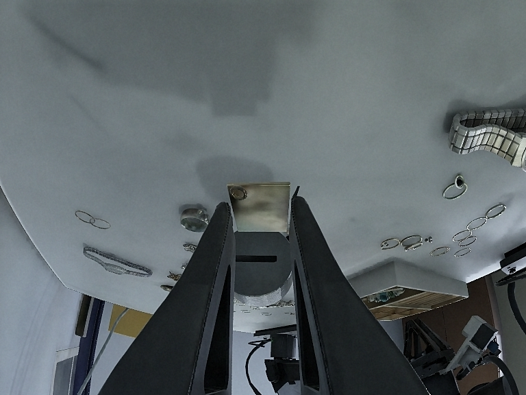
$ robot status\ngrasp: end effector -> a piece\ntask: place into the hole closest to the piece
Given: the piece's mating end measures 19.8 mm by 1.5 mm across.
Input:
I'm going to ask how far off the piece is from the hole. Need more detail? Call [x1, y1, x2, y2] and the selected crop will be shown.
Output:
[190, 160, 340, 310]
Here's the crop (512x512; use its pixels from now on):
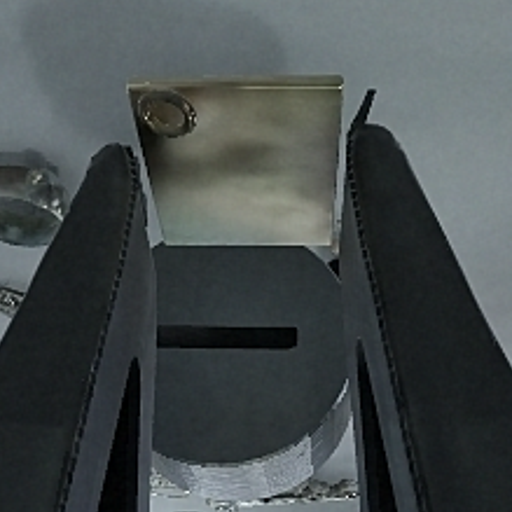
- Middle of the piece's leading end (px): (248, 242)
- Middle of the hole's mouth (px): (222, 337)
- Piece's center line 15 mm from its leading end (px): (235, 171)
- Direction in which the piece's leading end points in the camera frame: [0.09, 0.57, 0.81]
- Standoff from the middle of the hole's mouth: 32 mm
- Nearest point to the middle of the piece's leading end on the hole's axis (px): (192, 228)
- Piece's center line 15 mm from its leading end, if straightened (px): (235, 170)
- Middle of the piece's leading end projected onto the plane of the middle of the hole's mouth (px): (267, 349)

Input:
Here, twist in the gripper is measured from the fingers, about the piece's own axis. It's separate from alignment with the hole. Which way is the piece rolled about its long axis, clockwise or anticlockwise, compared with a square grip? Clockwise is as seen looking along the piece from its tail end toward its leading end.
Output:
Clockwise

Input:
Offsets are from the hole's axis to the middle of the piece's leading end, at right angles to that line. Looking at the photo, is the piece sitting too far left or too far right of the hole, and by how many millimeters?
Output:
Too far right, 6 mm

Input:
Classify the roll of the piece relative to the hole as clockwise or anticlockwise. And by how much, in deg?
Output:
Anticlockwise, 1 degree

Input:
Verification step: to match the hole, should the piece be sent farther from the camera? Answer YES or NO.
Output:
YES
